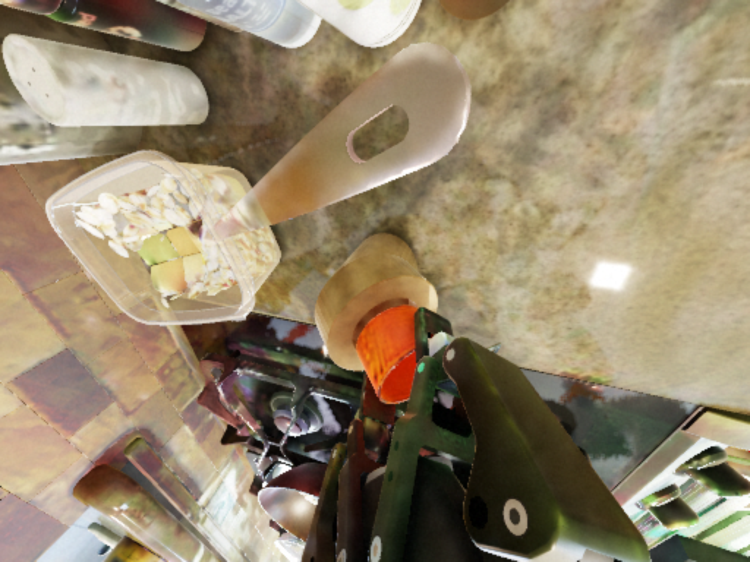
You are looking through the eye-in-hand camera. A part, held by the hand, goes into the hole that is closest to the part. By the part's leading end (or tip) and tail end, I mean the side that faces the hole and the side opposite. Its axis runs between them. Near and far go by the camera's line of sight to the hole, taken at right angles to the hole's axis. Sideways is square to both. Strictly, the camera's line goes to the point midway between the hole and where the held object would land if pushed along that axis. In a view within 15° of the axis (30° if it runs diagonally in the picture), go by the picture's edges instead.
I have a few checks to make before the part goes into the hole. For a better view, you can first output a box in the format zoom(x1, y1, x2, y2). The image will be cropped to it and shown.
zoom(310, 250, 460, 400)
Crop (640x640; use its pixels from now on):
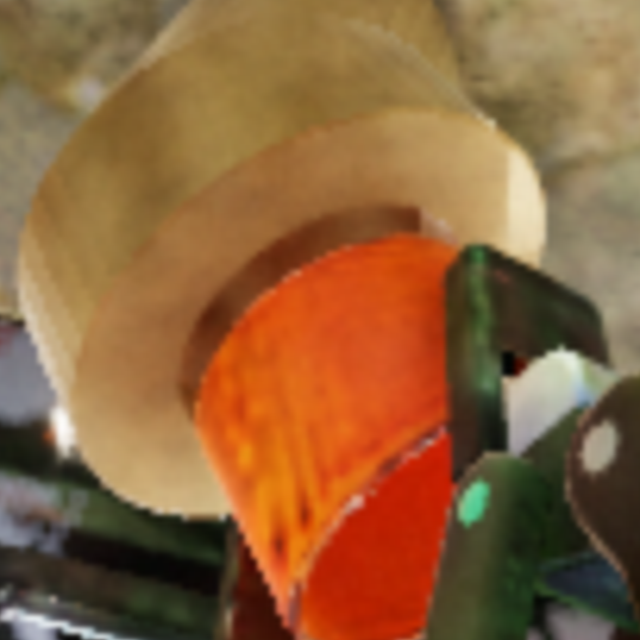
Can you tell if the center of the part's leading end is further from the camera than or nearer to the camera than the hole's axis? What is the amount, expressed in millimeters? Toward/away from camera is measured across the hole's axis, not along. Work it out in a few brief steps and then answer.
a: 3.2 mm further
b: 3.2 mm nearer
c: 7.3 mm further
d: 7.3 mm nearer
Leading end at [338, 354], hole at [327, 333]
Gap along the axis ≈ 6.7 mm
Pushed straight in, it lands at [318, 325]
Its miss has a component of 11.9 px nearer to the camera
Scale that way ≈ 3.72 px/mm
Offset = 11.9 / 3.72 = 3.2 mm
So: b
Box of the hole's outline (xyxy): [178, 203, 464, 449]
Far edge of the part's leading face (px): [384, 421]
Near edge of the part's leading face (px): [281, 273]
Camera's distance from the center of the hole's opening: 18.6 cm
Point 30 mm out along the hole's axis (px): [426, 474]
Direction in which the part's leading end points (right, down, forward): [-0.45, -0.55, 0.70]
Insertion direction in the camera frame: [-0.44, -0.54, 0.72]
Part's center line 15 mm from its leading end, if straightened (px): [387, 424]
